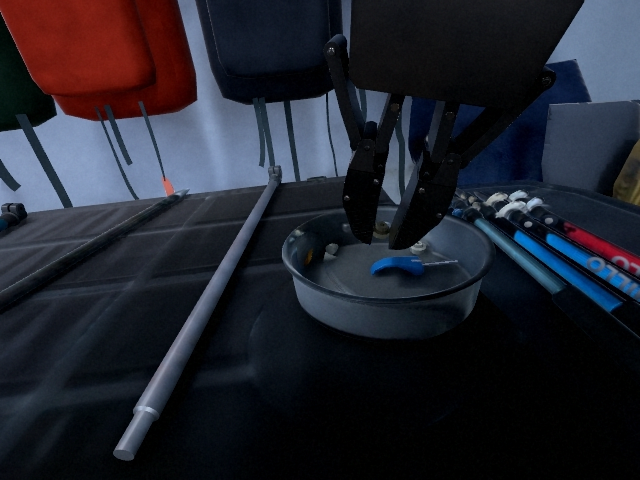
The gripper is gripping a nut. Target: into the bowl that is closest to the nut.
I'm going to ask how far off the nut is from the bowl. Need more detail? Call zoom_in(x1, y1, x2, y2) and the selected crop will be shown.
zoom_in(200, 130, 550, 480)
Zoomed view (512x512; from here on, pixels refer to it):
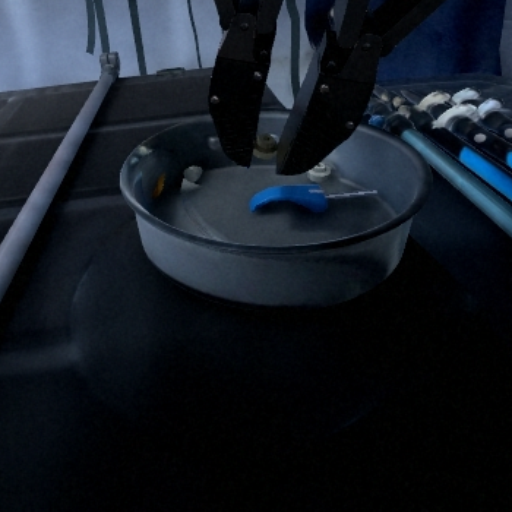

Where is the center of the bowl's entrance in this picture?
(264, 160)

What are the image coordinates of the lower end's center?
(262, 150)

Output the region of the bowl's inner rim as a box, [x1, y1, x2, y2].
[128, 109, 419, 245]

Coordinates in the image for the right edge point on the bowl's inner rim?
(414, 160)

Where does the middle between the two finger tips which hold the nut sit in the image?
(263, 158)

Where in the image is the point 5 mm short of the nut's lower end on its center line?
(264, 144)

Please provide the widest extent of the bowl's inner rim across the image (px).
291 px

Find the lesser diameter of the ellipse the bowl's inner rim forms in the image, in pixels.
136 px

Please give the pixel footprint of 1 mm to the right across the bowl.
1.9

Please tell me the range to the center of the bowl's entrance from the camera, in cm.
24.3 cm

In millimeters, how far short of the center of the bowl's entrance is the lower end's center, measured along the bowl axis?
5.1 mm

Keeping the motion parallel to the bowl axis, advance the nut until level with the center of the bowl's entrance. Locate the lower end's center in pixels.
(262, 159)

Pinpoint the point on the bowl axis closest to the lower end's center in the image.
(264, 151)

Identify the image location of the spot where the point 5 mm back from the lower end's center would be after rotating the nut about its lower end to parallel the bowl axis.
(262, 142)

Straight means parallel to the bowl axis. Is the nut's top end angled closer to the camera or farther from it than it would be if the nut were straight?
It's angled closer to the camera.

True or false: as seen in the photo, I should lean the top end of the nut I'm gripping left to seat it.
True

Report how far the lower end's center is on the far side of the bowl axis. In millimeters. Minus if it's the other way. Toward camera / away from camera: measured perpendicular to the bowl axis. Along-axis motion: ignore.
1.1
